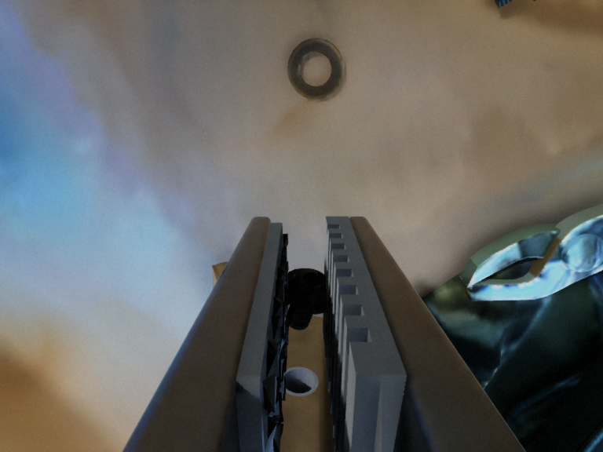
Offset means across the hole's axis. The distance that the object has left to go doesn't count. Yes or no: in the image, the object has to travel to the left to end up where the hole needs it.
No
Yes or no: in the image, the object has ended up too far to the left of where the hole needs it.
Yes
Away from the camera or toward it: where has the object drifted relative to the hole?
Toward it
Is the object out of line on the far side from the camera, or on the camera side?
On the camera side, 1.8 mm.
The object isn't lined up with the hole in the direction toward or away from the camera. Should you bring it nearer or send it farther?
Farther
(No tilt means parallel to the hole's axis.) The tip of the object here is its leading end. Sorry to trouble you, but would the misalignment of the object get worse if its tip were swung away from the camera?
Yes
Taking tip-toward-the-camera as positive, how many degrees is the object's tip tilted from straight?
-16 degrees
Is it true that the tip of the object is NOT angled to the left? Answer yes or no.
no
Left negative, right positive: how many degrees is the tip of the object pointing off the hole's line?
-12°
